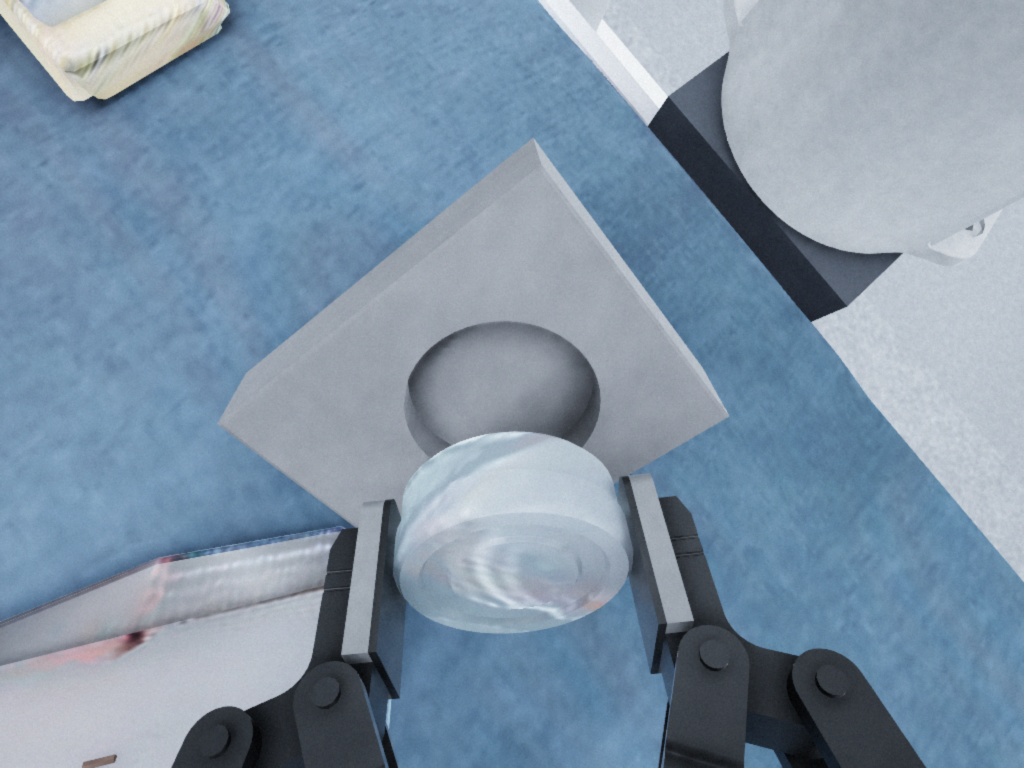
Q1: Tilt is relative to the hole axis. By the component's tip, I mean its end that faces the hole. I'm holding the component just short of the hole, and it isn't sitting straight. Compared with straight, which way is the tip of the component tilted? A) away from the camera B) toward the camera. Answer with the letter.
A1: B

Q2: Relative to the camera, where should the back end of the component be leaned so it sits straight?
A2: Toward the camera
